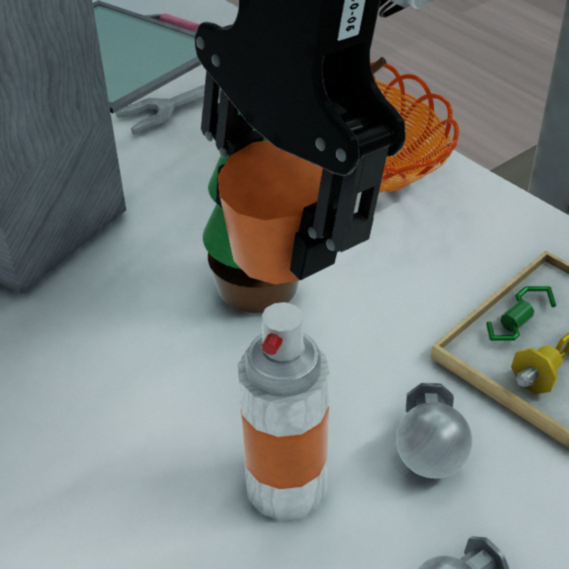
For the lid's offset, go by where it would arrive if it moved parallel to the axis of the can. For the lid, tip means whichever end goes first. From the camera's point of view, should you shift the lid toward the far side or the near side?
The near side

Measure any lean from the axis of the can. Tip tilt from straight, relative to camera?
10° away from the camera.

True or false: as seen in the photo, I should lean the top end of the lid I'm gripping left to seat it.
False

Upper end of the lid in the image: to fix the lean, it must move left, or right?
right

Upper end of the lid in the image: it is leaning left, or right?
left
